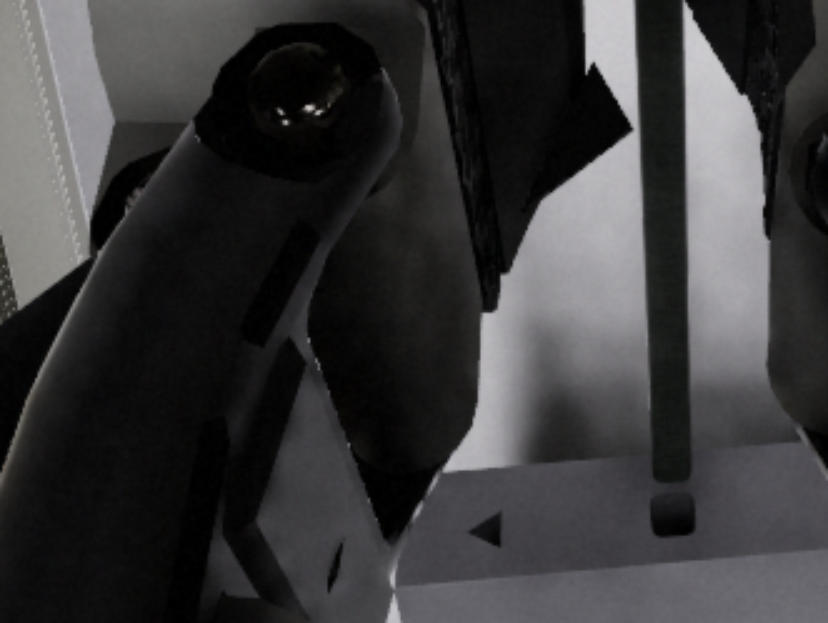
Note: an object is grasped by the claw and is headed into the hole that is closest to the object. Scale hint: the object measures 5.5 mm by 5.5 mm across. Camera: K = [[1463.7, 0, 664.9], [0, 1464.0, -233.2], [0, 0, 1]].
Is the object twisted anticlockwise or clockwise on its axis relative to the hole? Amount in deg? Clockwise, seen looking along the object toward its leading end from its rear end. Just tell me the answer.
3° clockwise
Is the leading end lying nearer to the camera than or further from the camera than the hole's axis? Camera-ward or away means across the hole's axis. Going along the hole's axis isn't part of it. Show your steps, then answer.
Leading end at (671, 466), hole at (672, 514)
Gap along the axis ≈ 0.6 mm
Pushed straight in, it lands at (671, 469)
Its miss has a component of 45.1 px further from the camera
Scale that way ≈ 6.99 px/mm
Offset = 45.1 / 6.99 = 6.5 mm
Final answer: further
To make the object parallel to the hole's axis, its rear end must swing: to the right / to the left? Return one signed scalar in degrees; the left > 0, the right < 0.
0
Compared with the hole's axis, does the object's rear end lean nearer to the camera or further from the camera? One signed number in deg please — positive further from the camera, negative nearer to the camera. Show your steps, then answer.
Leading end at (671, 466)
50 mm back along its center line: (666, 253)
If it were straight, that would be at (661, 223)
The difference has a component of 29.1 px nearer to the camera
At about 6.82 px/mm, that's 29.1 / 6.82 = 4.3 mm
Its rear end leans asin(4.3 / 50) = 5° that way, so its leading end points further from the camera
Final answer: -5
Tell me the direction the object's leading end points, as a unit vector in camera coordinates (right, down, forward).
[0.02, 0.79, 0.61]
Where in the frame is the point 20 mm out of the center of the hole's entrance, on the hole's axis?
(669, 425)
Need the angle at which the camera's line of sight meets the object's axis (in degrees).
27
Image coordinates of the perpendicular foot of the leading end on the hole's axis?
(672, 511)
